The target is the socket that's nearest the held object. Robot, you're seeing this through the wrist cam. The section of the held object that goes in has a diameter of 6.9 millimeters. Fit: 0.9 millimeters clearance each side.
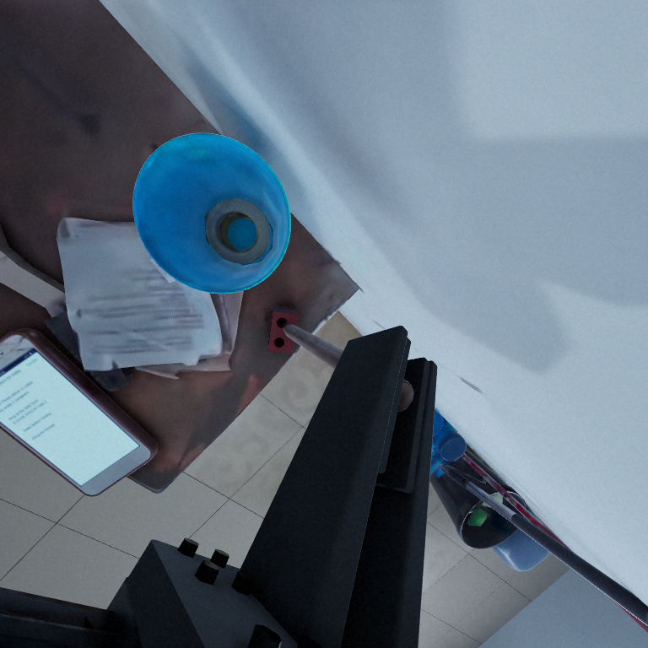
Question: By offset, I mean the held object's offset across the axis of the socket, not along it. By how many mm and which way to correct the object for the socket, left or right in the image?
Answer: 1.5 mm left
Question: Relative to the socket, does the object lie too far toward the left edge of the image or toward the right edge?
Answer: It lies too far toward the right edge.
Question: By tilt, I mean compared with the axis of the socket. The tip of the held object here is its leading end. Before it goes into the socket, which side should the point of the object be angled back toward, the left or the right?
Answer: It should be angled back toward the right.
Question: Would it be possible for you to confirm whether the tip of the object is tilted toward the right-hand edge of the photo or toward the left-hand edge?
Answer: It is tilted toward the left-hand edge.
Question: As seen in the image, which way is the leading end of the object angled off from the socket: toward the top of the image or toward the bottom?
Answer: bottom
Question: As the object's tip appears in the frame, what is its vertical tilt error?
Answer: Tip tilted down
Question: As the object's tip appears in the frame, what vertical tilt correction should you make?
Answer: Tip tilted up
